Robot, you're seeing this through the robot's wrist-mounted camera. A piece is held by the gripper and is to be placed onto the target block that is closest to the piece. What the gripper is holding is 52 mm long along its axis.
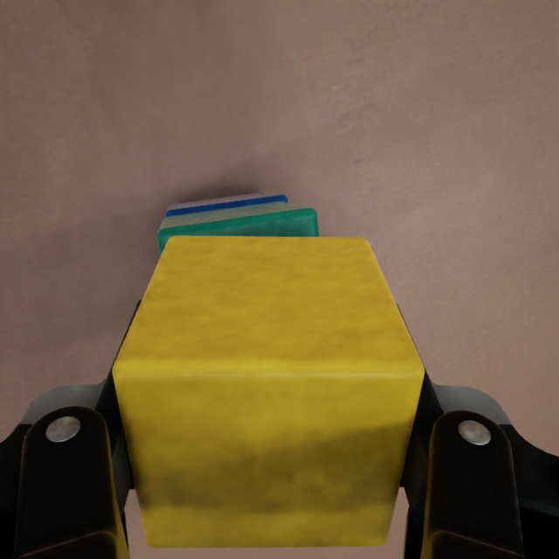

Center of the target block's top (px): (250, 297)
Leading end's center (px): (268, 314)
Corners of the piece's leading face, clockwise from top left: (168, 233), (367, 235), (350, 380), (183, 380)
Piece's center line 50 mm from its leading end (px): (268, 464)
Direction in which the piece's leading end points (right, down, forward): [-0.02, -0.49, 0.87]
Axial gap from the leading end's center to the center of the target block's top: 17.8 mm
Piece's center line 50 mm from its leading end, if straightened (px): (319, 390)
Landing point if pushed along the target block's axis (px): (257, 298)

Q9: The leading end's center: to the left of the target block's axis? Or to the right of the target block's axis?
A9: Right

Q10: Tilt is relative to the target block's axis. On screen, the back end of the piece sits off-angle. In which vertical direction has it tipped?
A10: Down

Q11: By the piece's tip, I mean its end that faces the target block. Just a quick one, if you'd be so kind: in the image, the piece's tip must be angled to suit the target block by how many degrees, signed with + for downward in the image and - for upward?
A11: +17.8°

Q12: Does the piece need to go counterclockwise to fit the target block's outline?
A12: Yes

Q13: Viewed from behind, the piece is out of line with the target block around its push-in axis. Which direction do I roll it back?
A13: Counterclockwise

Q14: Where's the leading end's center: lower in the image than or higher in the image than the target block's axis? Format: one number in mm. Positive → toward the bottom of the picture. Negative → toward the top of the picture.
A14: 0.5

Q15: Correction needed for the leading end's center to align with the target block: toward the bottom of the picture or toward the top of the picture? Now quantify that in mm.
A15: Up, 0.5 mm

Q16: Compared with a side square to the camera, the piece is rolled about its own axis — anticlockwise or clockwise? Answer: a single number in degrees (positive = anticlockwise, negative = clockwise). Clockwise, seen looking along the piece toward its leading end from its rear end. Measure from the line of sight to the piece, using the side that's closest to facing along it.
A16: -0.7
